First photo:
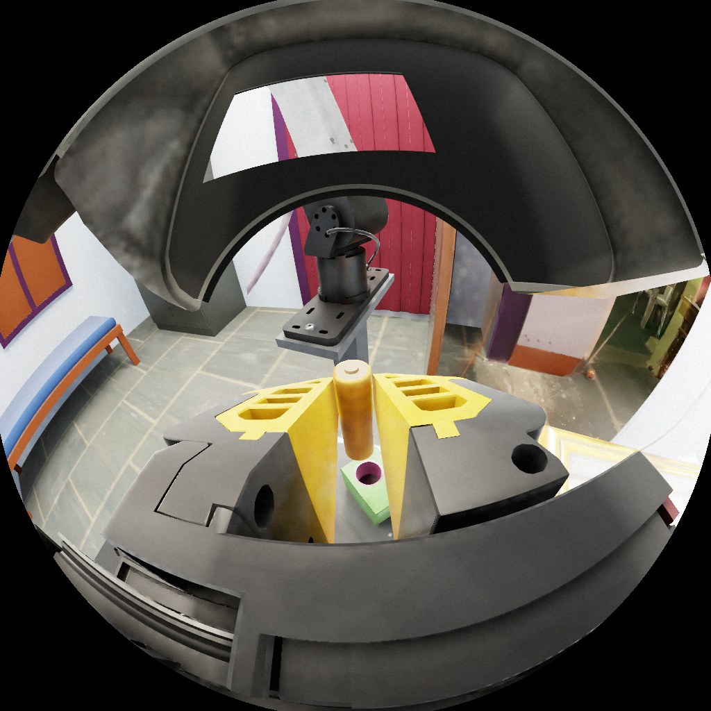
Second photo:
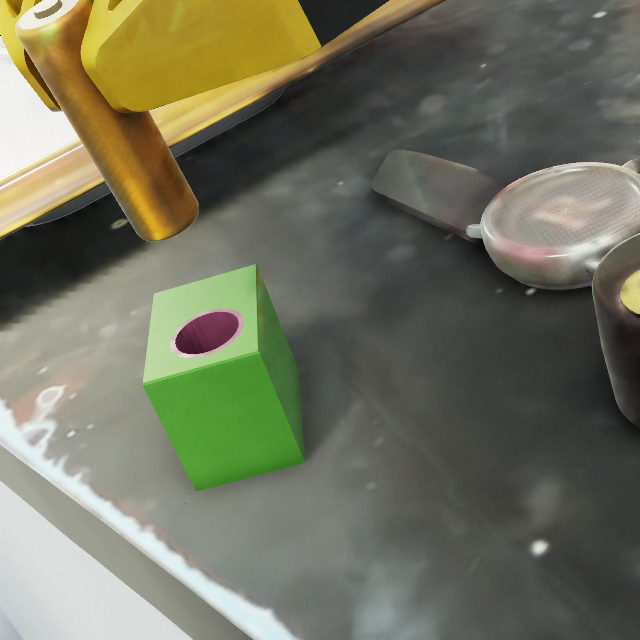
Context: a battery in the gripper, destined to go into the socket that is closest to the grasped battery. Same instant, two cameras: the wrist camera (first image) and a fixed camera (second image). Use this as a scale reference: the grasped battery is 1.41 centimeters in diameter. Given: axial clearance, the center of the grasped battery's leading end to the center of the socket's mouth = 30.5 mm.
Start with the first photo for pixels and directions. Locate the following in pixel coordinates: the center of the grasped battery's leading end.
x=359, y=449

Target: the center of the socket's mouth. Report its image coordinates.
x=368, y=473

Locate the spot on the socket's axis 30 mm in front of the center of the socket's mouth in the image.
x=367, y=450

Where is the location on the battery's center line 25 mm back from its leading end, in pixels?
x=356, y=415

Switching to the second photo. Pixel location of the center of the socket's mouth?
x=206, y=332

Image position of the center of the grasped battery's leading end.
x=169, y=220

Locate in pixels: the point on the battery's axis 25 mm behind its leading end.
x=112, y=121

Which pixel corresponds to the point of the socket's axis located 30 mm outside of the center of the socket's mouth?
x=157, y=221

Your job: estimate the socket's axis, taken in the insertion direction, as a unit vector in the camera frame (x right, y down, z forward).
[0.28, 0.78, 0.56]

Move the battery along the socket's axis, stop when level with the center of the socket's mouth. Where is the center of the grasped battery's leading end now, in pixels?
x=218, y=334

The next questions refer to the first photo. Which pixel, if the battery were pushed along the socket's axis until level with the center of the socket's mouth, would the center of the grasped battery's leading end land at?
x=362, y=473

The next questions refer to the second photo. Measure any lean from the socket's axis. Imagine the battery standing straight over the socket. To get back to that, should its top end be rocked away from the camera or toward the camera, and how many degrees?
Away from the camera, 5 degrees.

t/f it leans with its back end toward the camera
true

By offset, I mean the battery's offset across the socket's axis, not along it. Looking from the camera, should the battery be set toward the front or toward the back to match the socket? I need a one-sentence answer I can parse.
It should be set toward the back.

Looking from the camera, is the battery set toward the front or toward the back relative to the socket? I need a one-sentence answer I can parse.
It is set toward the front.

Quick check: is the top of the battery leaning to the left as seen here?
Yes.
